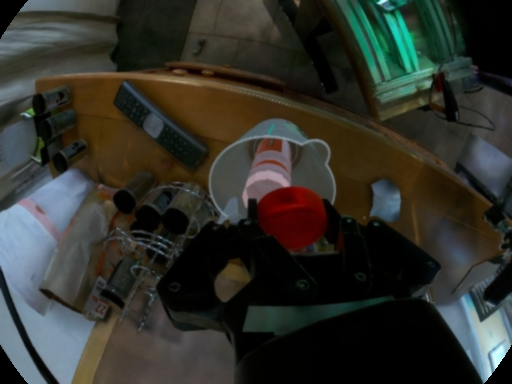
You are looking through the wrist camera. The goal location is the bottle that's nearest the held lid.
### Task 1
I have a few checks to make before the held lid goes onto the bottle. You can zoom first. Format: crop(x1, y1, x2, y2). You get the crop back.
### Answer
crop(210, 120, 380, 290)
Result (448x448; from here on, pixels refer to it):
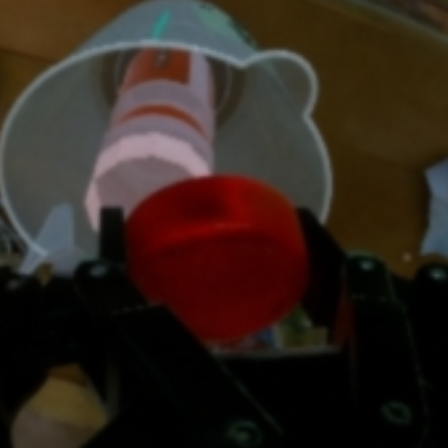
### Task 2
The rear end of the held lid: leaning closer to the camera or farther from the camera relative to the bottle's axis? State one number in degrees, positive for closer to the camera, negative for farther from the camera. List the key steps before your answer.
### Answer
Leading end at (210, 242)
10 mm back along its center line: (213, 268)
If it were straight, that would be at (210, 264)
The difference has a component of 3.9 px farther from the camera
At about 2.6 px/mm, that's 3.9 / 2.6 = 1.5 mm
Its rear end leans asin(1.5 / 10) = 9° that way, so its leading end points closer to the camera
Final answer: -9
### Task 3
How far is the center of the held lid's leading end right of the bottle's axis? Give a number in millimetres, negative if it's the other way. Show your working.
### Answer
Leading end at (210, 242), bottle at (148, 209)
Gap along the axis ≈ 36.7 mm
Pushed straight on, it lands at (209, 176)
Its miss has a component of 58.5 px right
Scale that way ≈ 2.74 px/mm
Offset = 58.5 / 2.74 = 21.4 mm
Final answer: +21.4
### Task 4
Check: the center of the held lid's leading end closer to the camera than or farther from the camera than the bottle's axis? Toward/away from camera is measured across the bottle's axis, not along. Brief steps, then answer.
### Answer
Leading end at (210, 242), bottle at (148, 209)
Gap along the axis ≈ 36.7 mm
Pushed straight on, it lands at (209, 176)
Its miss has a component of 36.6 px closer to the camera
Scale that way ≈ 2.27 px/mm
Offset = 36.6 / 2.27 = 16.1 mm
Final answer: Closer
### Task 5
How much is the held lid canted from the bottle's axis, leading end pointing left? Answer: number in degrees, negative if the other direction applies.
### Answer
+6
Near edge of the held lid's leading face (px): (221, 173)
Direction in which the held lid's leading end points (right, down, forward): [0.01, -0.68, 0.73]
